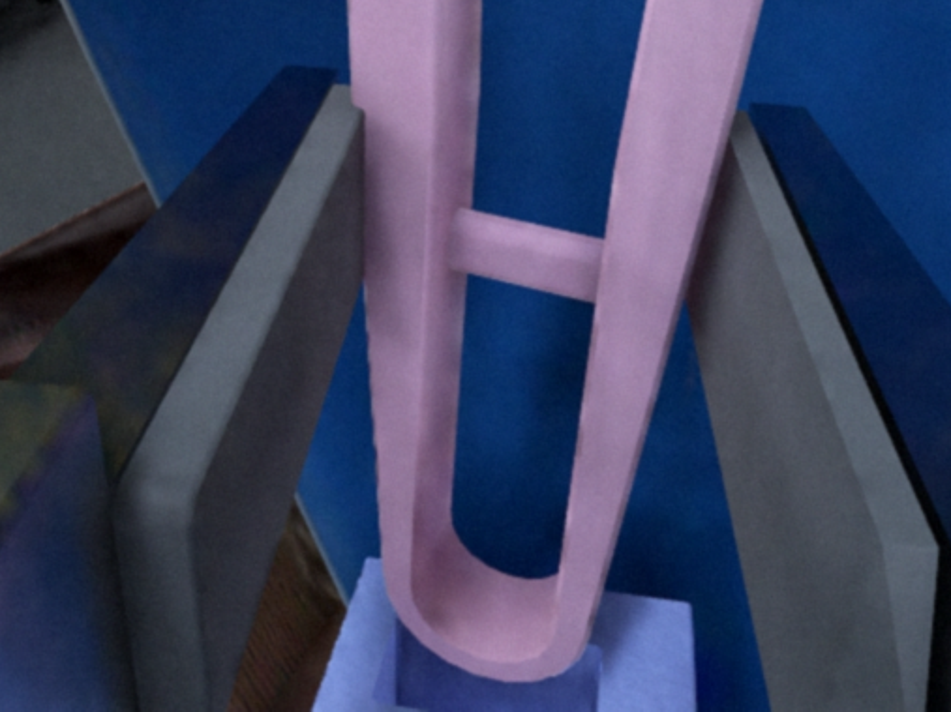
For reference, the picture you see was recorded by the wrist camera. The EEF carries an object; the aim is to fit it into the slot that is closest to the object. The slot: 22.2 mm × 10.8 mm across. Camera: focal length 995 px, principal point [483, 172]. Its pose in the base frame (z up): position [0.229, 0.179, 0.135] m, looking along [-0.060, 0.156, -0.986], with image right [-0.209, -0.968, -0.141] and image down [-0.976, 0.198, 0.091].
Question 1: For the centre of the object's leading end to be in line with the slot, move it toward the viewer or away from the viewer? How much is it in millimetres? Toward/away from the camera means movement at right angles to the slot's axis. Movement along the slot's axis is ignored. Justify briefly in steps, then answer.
Leading end at [491, 634], slot at [490, 673]
Gap along the axis ≈ 7.3 mm
Pushed straight in, it lands at [488, 689]
Its miss has a component of 16.6 px toward the viewer
Scale that way ≈ 8.48 px/mm
Offset = 16.6 / 8.48 = 2.0 mm
Final answer: 2.0 mm away
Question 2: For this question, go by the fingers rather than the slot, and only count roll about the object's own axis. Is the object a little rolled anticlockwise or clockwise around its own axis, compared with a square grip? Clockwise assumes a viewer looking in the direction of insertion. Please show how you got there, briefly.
Across its leading end, its midline runs from [443, 618] to [541, 651]
Square in the fingers, that would run from [440, 629] to [542, 640]
So it's rolled about 15° clockwise
Final answer: Clockwise
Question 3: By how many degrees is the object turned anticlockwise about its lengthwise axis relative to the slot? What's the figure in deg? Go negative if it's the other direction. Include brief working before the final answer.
Across its leading end, its midline runs from [443, 618] to [541, 651]
Matched to the slot, that would run from [440, 625] to [542, 644]
So it's rolled about 9° clockwise
Final answer: -9
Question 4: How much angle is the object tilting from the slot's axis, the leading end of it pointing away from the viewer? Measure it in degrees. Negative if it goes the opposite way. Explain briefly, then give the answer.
Leading end at [491, 634]
50 mm back along its center line: [536, 181]
If it were straight, that would be at [512, 156]
The difference has a component of 21.6 px toward the viewer
At about 4.98 px/mm, that's 21.6 / 4.98 = 4.3 mm
Its rear end leans asin(4.3 / 50) = 5° that way, so its leading end points away from the viewer
Final answer: 5
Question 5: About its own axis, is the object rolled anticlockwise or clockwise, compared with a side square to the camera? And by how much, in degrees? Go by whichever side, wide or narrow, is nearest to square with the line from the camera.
13° clockwise
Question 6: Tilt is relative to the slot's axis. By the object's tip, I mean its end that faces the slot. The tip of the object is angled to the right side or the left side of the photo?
It is angled to the left side.
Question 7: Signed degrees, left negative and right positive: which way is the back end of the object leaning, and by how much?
+2°
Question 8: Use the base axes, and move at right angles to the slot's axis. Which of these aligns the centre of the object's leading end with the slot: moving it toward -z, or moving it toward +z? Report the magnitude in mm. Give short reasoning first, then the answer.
Move to the right ≈ 0.1 mm, along [-0.25, -0.96, -0.11]
Move away from the viewer ≈ 2.0 mm, along [0.31, 0.03, -0.95]
z: 0.1 × -0.11 + 2.0 × -0.95 = -1.9 mm
Final answer: 1.9 mm -z
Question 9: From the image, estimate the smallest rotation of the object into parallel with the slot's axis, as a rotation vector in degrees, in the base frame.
[1, 5, 3]
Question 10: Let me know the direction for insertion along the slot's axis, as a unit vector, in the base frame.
[-0.92, 0.27, -0.29]
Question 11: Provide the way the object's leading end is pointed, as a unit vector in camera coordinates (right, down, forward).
[-0.06, 0.88, 0.46]
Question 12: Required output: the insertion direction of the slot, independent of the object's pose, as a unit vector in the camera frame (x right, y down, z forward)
[-0.03, 0.92, 0.38]
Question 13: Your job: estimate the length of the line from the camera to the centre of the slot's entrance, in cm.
11.3 cm
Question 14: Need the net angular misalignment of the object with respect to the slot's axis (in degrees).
5
